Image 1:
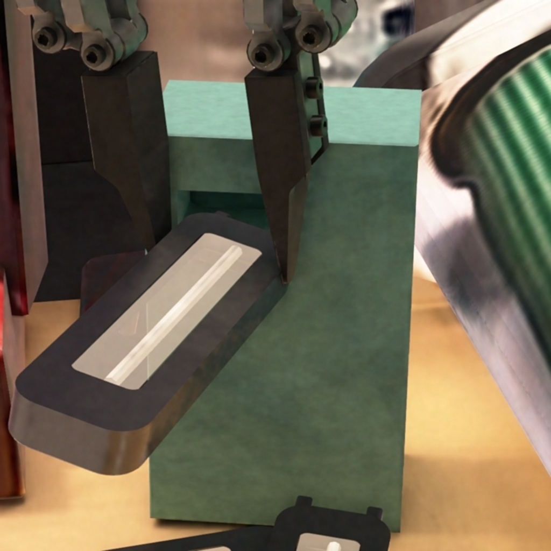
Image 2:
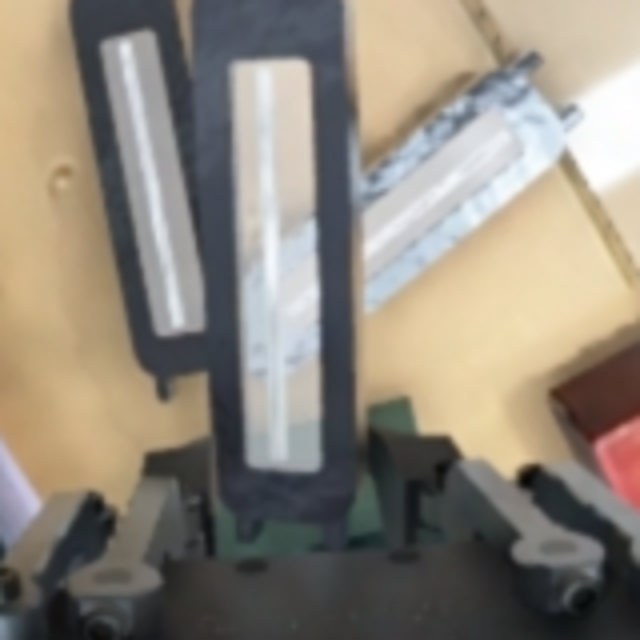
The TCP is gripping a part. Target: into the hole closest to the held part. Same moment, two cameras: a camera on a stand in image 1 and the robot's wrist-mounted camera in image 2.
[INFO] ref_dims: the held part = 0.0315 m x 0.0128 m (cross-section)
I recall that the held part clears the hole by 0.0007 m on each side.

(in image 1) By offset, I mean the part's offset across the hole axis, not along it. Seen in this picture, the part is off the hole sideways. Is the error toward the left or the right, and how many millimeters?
Toward the right, 6 mm

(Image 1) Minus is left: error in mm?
6 mm

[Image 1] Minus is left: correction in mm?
-6 mm

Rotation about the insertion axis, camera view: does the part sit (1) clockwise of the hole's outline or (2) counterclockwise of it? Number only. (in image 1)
1

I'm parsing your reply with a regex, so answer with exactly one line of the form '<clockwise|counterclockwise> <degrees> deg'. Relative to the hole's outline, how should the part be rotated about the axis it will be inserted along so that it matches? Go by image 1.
counterclockwise 11.3 deg

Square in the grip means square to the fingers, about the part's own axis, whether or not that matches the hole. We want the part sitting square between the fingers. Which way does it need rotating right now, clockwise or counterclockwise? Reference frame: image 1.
It needs rotating counterclockwise, by 17.6°.

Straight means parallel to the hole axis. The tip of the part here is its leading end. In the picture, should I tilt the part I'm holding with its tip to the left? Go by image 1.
Yes

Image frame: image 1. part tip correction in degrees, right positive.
-13.2

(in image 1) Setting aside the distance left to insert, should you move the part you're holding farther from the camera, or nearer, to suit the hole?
Nearer

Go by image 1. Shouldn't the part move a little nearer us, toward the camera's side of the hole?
Yes
